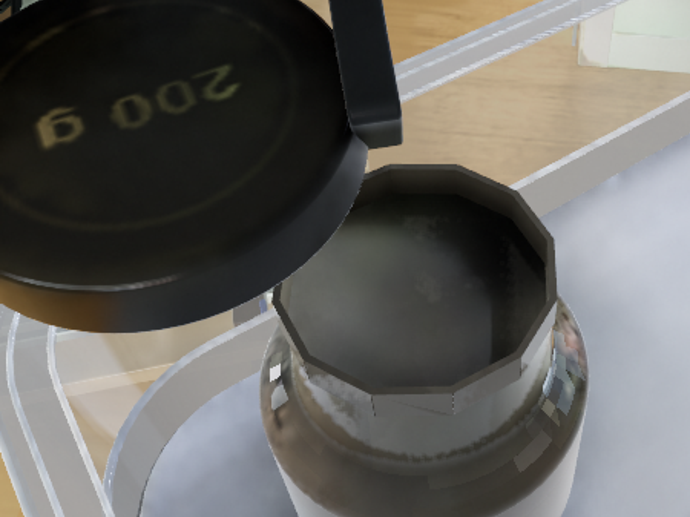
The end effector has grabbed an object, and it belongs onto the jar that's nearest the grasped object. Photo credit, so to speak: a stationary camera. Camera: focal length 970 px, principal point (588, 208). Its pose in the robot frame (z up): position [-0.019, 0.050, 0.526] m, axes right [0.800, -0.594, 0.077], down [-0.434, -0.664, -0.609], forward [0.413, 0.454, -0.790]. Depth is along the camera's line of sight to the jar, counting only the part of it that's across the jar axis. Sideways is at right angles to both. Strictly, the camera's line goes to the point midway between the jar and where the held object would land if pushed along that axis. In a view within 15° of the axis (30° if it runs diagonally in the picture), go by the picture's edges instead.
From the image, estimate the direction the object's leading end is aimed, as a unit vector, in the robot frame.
[0.03, 0.02, -1.00]

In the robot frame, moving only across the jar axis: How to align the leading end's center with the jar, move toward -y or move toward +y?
-y

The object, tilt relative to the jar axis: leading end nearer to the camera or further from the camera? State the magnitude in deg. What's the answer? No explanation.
1 deg further

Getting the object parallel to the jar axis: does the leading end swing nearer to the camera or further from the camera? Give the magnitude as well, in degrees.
1 deg nearer

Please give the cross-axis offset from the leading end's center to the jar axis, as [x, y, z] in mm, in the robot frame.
[31.5, -14.4, 0.0]

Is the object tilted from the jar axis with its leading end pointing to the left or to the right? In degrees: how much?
2 deg right

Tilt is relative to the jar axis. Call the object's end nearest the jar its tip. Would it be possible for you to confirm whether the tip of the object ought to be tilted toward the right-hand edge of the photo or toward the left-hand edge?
It ought to be tilted toward the left-hand edge.
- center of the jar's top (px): (418, 268)
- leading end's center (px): (166, 158)
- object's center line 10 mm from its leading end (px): (145, 113)
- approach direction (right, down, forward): [-0.08, 0.61, 0.79]
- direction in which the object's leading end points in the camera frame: [-0.06, 0.58, 0.81]
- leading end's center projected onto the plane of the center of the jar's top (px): (221, 294)
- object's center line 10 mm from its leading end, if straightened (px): (146, 112)
